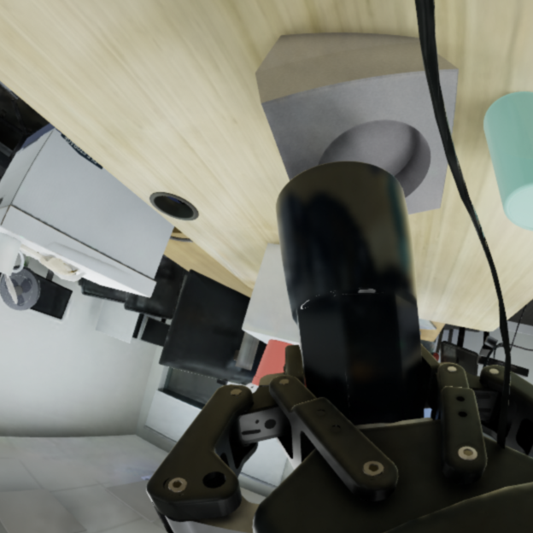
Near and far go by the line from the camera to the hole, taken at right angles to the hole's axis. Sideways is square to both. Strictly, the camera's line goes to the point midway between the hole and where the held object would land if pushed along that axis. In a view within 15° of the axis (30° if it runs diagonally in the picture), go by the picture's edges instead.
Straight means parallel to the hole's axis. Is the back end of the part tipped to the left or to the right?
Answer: left

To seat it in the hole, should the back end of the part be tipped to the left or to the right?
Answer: right

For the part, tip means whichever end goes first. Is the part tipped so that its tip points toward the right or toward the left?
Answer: Its tip points toward the right.

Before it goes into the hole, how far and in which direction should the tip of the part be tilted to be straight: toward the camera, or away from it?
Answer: 3° away from the camera

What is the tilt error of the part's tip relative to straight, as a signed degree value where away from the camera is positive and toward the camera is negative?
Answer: -3°

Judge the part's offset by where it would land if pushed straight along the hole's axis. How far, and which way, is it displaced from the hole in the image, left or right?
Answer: 29.4 mm left
